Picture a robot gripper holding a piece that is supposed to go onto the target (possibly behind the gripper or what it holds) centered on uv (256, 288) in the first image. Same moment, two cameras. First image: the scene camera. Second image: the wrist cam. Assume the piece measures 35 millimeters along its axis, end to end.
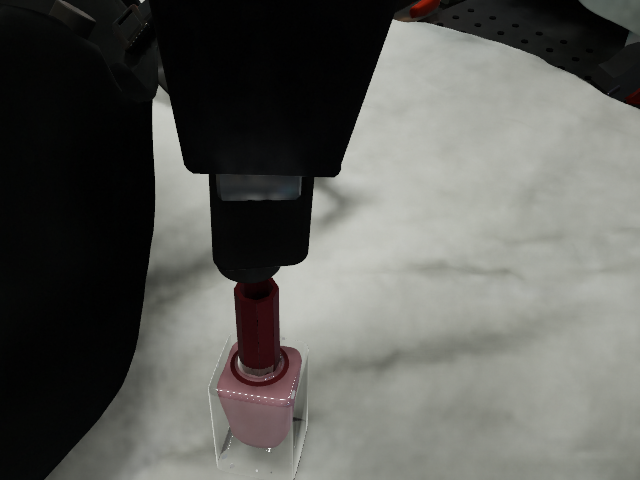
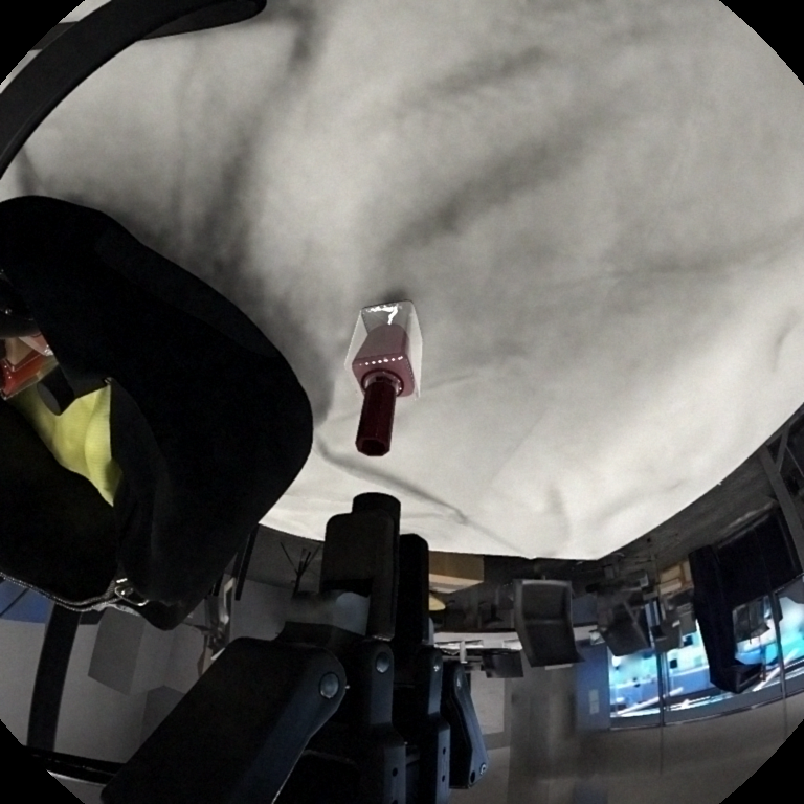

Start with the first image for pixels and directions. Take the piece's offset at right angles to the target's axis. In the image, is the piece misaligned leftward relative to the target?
Yes
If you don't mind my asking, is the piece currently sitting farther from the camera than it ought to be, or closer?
closer
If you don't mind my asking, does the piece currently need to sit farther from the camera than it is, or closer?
farther
